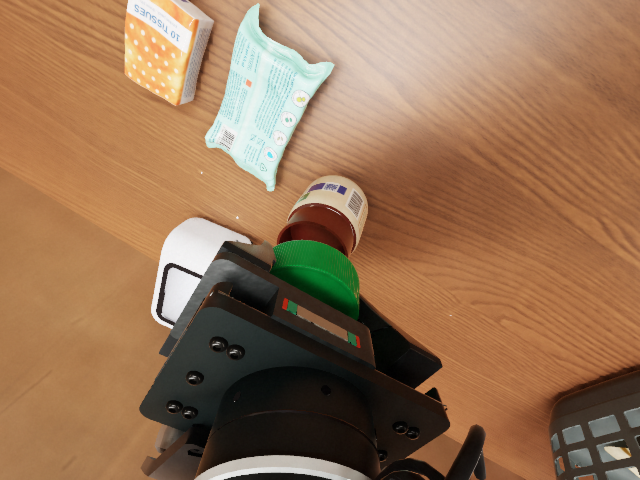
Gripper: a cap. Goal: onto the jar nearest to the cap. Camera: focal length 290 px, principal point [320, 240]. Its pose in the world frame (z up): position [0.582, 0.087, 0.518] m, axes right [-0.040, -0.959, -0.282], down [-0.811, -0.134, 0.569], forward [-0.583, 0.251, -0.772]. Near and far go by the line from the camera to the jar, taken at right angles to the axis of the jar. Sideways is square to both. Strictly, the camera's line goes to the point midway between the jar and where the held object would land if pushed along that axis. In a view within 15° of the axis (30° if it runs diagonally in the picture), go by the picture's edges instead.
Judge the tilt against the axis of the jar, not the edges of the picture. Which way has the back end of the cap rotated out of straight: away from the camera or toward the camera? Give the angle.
Toward the camera, 7°
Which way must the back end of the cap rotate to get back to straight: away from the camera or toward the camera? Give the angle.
Away from the camera, 7°
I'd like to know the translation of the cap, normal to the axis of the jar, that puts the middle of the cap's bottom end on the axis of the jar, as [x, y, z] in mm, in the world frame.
[-7.8, 10.2, 0.0]
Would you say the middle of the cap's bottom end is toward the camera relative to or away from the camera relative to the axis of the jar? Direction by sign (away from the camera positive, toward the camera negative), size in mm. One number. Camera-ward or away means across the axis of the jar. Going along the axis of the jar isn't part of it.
-11
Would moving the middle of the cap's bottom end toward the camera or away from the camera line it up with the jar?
away
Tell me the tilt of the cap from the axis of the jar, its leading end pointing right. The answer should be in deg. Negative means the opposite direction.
-9
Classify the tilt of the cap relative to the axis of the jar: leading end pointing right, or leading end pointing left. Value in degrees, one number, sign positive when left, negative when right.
+9
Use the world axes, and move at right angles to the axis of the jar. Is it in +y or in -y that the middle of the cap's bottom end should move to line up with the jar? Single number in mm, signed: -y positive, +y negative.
-10
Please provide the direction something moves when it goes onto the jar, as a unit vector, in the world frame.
[0.00, 0.00, -1.00]
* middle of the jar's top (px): [311, 253]
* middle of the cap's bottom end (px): [306, 283]
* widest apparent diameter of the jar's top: 75 px
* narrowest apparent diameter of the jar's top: 55 px
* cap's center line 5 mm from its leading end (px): [305, 288]
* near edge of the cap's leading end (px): [325, 243]
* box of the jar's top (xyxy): [276, 221, 348, 281]
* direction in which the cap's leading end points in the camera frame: [0.10, -0.54, 0.84]
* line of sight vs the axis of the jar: 42°
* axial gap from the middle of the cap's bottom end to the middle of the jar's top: 40 mm
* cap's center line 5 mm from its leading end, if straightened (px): [304, 288]
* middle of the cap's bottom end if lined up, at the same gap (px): [293, 289]
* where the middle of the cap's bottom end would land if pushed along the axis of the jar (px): [323, 246]
